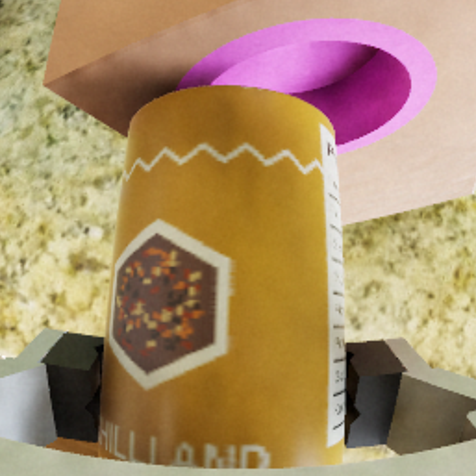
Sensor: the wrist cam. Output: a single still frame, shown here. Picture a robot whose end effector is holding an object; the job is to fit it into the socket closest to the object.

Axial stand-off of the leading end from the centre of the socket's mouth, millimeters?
6.0 mm
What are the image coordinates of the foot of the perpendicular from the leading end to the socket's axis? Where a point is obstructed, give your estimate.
(310, 131)
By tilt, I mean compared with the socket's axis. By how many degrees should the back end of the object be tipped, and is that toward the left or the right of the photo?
5°, toward the right.
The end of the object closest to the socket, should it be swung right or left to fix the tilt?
It should be swung left.
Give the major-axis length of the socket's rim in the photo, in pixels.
214
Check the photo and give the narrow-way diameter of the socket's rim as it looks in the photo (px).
108
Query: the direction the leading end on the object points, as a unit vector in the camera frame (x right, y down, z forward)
[0.03, -0.89, 0.46]
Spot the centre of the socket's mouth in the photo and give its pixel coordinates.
(306, 109)
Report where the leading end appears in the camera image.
(231, 140)
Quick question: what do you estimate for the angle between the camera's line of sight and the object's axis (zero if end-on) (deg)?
64
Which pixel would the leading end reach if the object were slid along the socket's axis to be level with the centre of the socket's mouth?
(230, 118)
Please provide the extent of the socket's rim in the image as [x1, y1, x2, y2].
[198, 40, 411, 154]
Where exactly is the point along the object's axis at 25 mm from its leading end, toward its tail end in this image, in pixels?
(228, 245)
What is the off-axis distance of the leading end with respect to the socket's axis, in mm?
18.7
